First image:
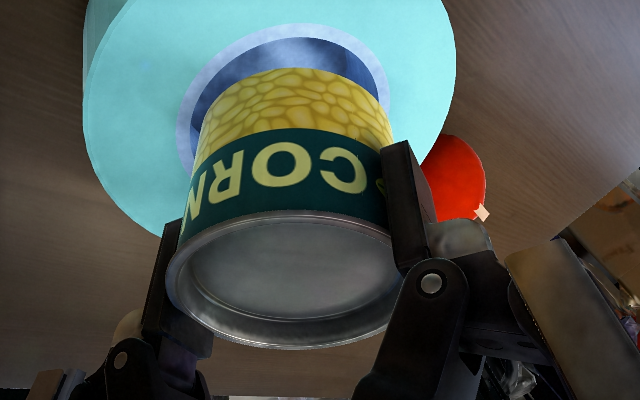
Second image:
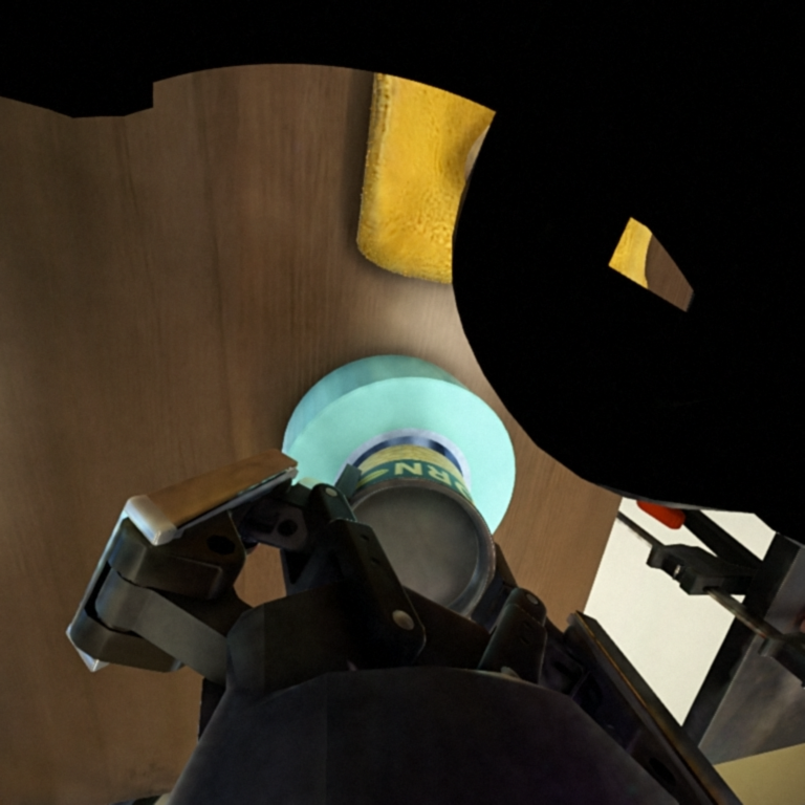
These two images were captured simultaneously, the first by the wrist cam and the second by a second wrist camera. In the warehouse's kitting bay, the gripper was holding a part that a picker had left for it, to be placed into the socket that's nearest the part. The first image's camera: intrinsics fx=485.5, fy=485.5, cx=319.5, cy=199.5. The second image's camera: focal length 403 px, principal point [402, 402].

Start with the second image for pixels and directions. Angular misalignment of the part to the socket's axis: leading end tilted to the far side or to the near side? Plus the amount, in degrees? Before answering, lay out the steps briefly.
If it were straight, the part would be seen about 37° from end-on
It's seen about 22° from end-on
Its tail end leans 37 - 22 = 15° to the near side, so its leading end points to the far side
Answer: far side, 15°

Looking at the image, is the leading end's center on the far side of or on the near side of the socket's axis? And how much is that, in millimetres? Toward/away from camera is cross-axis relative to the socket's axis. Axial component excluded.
0.0 mm

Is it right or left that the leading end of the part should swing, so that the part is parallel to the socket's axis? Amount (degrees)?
left, 8°
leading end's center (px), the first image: [297, 148]
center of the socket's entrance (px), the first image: [289, 130]
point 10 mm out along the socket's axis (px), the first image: [297, 147]
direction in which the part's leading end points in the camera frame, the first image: [-0.03, -0.75, 0.66]
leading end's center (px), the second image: [407, 504]
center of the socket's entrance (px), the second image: [403, 494]
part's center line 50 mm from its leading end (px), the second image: [407, 554]
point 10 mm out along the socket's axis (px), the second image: [408, 504]
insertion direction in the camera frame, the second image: [-0.22, -0.33, 0.92]
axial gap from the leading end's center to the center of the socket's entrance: 9.7 mm
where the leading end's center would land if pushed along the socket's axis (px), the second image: [402, 494]
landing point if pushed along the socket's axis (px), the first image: [289, 131]
